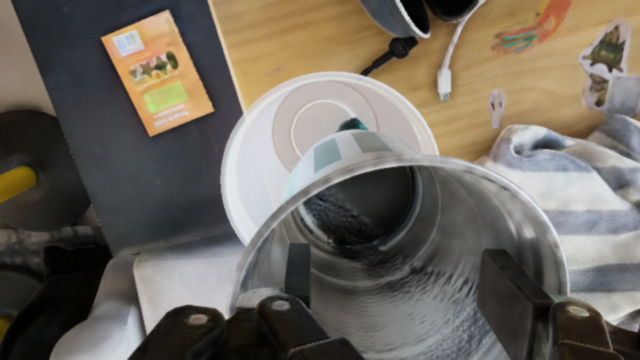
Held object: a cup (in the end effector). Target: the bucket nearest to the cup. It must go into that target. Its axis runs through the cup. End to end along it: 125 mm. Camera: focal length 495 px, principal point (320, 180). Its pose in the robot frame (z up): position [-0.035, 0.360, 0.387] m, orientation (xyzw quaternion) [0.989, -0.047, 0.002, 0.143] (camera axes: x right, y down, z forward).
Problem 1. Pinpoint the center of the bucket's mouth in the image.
(331, 185)
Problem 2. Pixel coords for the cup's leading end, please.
(353, 189)
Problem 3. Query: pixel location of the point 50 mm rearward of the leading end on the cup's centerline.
(364, 225)
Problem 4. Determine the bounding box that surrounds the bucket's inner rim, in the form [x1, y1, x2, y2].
[226, 78, 436, 279]
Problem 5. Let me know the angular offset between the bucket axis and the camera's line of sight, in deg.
17.2°
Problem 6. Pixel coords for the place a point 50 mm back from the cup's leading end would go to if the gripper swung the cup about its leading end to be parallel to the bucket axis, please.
(363, 224)
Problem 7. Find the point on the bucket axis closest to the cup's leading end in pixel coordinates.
(331, 186)
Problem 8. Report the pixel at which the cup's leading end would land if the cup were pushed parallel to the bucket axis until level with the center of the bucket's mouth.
(353, 187)
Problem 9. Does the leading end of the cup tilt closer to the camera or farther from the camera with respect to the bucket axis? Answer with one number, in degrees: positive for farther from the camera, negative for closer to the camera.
-0.7
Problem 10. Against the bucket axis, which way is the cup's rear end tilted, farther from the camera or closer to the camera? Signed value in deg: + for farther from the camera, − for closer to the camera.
0.7
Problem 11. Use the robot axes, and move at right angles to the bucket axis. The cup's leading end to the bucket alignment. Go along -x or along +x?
-x
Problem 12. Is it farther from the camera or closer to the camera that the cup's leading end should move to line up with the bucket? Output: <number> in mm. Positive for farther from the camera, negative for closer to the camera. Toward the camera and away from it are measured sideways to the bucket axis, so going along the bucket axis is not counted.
-3.8
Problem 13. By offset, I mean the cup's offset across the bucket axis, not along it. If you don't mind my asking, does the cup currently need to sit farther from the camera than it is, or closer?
closer
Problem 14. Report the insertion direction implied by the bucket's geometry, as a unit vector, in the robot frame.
[0.00, 0.00, -1.00]
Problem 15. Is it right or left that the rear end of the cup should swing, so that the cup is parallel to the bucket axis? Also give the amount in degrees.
Left, 0.4°
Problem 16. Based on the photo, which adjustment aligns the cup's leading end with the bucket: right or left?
Left
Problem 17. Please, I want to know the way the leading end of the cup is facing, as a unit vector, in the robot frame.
[-0.01, 0.01, -1.00]
